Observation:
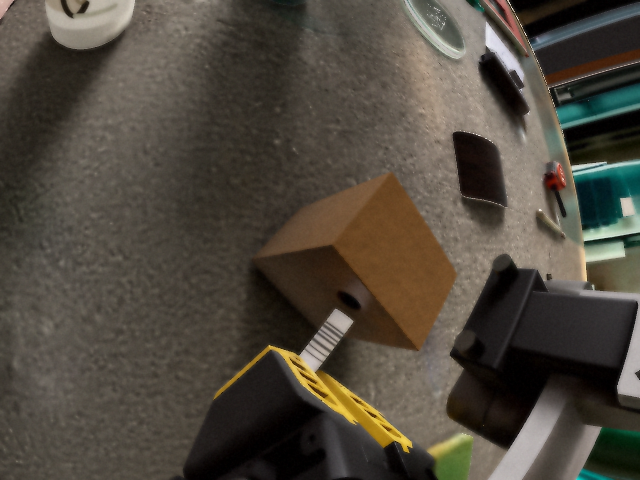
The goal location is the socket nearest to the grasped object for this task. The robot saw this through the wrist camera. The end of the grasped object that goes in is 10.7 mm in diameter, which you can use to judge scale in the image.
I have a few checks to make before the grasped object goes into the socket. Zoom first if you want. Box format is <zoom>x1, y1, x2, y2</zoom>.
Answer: <zoom>290, 270, 400, 380</zoom>
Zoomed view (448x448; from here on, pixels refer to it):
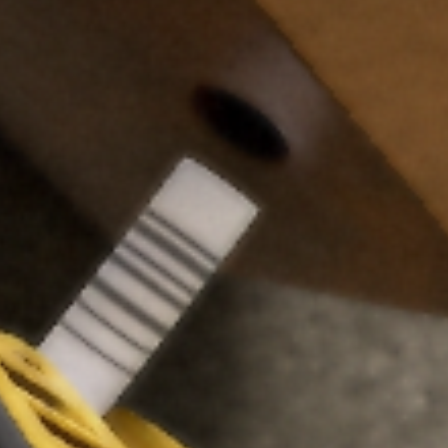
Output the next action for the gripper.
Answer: Tilt the grasped object's rear end 15 deg nearer to the camera, pivoting on its leading end. Shift the grasped object 2.4 mm to the left and 4.7 mm nearer to the camera. Then guide it straight in.
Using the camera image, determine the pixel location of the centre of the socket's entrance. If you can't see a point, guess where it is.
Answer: (238, 124)
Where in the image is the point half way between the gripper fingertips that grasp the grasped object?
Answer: (44, 407)
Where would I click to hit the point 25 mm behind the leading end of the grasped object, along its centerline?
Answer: (92, 354)
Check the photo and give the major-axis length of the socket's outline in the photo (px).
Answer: 118 px
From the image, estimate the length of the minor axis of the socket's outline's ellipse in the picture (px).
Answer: 45 px
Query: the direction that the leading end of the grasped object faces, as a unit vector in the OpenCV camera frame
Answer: [0.60, -0.76, 0.23]
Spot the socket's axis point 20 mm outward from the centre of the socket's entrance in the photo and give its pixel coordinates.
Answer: (140, 260)
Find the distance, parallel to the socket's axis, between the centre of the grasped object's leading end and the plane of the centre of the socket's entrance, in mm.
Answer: 5.5 mm
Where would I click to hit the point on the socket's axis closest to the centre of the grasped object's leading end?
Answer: (212, 161)
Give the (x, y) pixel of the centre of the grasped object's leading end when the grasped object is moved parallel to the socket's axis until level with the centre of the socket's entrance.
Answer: (246, 148)
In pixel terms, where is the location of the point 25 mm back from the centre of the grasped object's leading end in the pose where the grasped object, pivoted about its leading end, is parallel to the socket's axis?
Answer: (96, 354)
